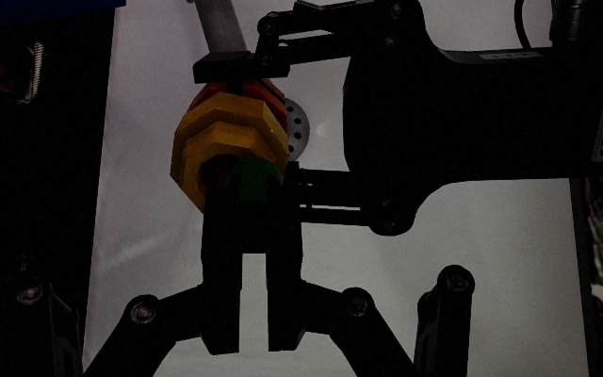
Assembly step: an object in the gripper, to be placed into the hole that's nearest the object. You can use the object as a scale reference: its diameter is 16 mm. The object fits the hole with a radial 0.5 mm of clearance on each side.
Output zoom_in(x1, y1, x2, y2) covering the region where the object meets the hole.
zoom_in(190, 70, 400, 280)
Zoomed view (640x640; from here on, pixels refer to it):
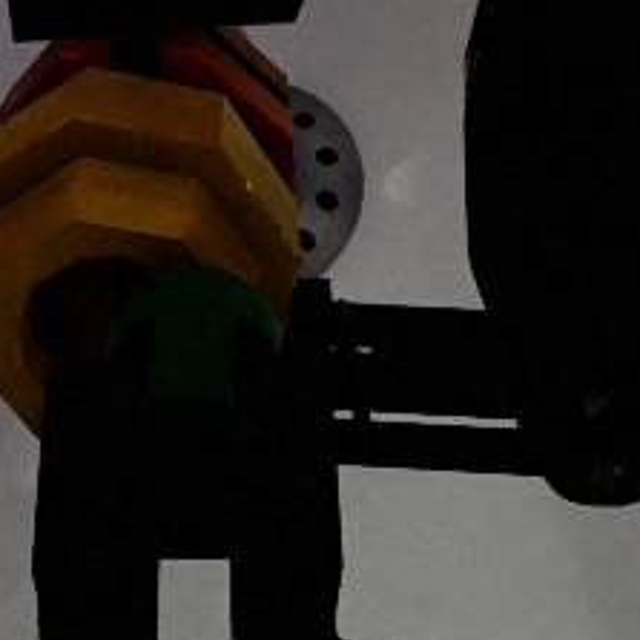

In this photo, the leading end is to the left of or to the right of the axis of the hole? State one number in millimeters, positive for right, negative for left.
8

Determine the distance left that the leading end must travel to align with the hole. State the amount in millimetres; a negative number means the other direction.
8

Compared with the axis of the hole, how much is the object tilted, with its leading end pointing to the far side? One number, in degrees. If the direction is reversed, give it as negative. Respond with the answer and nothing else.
1

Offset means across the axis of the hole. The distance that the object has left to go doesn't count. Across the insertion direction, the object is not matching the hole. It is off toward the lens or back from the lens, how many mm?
Toward the lens, 3 mm.

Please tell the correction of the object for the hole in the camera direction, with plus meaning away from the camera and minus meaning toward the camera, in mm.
+3 mm

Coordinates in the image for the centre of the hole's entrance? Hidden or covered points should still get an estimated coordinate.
(108, 343)

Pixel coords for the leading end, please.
(196, 331)

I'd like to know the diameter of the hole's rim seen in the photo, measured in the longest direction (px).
186

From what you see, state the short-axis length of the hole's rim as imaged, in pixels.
161

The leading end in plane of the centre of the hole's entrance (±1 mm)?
yes

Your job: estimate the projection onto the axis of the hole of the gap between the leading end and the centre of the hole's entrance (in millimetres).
0

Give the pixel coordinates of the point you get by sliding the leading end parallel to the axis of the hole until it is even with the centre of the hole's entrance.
(196, 330)
